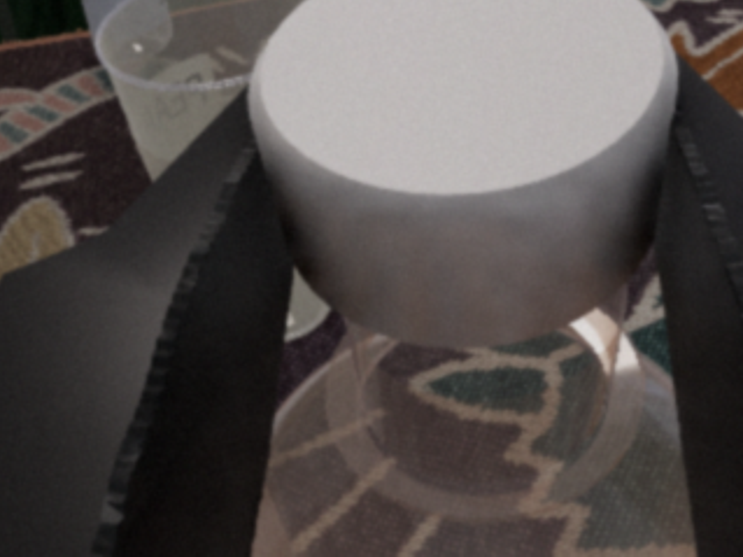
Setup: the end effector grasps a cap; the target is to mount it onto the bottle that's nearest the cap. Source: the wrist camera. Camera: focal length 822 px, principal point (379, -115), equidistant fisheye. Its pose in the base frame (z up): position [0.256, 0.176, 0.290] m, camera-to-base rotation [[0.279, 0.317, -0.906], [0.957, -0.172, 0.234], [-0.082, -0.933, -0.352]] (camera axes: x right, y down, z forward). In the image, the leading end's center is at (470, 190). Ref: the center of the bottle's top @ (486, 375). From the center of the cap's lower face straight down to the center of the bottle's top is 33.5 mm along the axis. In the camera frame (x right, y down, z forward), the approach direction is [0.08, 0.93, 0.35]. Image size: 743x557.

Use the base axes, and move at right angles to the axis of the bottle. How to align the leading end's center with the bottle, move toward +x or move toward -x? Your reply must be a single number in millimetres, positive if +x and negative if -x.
-3
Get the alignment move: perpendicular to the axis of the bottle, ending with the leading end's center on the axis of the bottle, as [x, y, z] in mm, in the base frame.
[-3.1, 2.7, 0.0]
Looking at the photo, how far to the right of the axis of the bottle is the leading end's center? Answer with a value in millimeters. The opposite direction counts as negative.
-1
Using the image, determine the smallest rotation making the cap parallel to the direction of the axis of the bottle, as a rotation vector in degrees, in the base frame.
[-3, -3, 0]
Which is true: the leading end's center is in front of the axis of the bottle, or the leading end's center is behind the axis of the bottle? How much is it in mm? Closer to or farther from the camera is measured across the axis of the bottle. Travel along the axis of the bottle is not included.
in front, 4 mm
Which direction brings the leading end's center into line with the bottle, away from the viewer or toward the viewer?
away
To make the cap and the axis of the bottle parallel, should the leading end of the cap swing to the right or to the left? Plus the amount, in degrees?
left, 1°
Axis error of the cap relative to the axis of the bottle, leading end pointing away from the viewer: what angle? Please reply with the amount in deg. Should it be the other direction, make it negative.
4
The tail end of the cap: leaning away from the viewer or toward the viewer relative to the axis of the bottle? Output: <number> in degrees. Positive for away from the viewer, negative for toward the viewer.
-4
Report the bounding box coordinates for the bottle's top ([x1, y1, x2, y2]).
[325, 263, 647, 513]
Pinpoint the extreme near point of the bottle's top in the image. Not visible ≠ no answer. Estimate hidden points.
(486, 515)
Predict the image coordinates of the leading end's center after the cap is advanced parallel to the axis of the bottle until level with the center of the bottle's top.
(473, 403)
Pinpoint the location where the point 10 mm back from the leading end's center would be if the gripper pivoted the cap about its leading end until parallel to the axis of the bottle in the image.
(467, 97)
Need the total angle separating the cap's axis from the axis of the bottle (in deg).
4°
